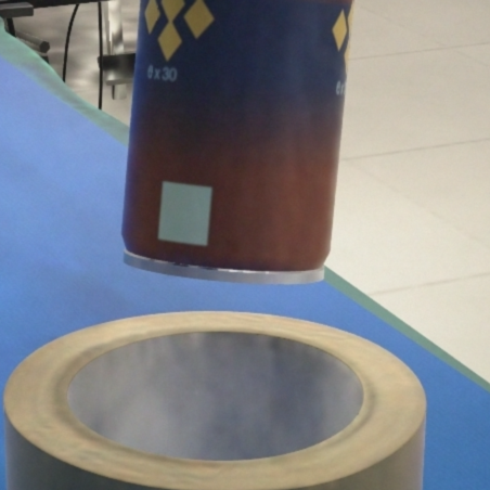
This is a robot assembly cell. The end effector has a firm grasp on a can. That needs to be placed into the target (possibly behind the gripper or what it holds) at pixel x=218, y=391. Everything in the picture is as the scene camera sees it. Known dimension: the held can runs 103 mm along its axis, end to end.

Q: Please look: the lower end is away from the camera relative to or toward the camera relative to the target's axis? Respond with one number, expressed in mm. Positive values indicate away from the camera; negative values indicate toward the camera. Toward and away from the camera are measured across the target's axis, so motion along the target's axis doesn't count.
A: -0.2
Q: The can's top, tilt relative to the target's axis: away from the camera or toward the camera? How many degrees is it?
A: Away, 15 degrees
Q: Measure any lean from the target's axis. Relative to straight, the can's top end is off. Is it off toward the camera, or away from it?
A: away
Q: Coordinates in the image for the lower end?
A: (223, 268)
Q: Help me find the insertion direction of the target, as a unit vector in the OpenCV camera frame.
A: [-0.02, 0.93, 0.37]
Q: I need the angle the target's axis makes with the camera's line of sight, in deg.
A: 65 degrees
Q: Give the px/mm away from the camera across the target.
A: 1.7
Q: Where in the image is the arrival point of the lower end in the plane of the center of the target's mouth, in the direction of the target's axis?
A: (221, 391)
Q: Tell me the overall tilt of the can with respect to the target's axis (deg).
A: 15 degrees
